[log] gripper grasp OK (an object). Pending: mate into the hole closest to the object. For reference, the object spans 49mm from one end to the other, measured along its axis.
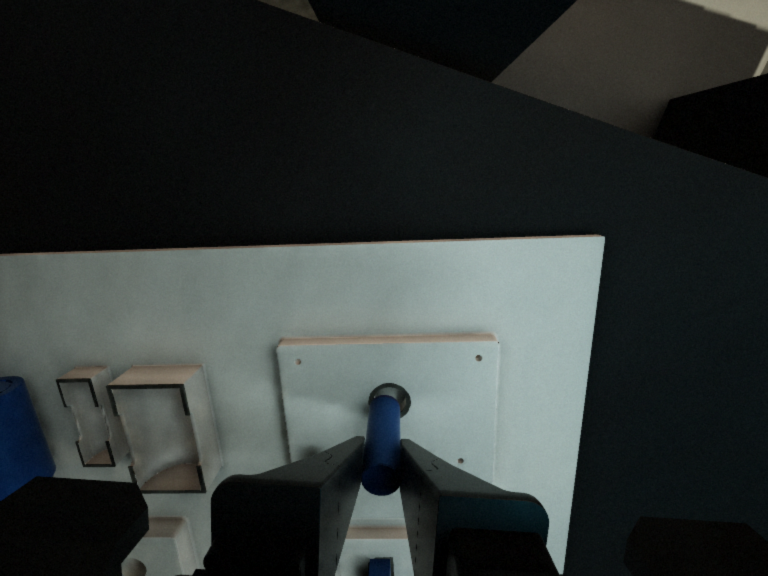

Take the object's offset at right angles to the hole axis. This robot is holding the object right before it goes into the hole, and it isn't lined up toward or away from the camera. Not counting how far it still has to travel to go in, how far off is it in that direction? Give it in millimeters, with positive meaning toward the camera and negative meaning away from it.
-3 mm
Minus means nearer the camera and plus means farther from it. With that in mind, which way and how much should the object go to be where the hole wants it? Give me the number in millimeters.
-3 mm
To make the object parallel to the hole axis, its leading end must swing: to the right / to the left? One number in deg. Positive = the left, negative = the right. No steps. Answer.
0
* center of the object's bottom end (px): (384, 407)
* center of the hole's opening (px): (389, 401)
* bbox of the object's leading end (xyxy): [369, 394, 399, 420]
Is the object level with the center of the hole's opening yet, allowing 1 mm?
yes
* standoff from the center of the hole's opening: 0 mm
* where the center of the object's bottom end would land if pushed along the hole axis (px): (384, 407)
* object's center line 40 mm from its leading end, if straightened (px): (381, 463)
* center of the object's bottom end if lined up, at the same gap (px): (389, 402)
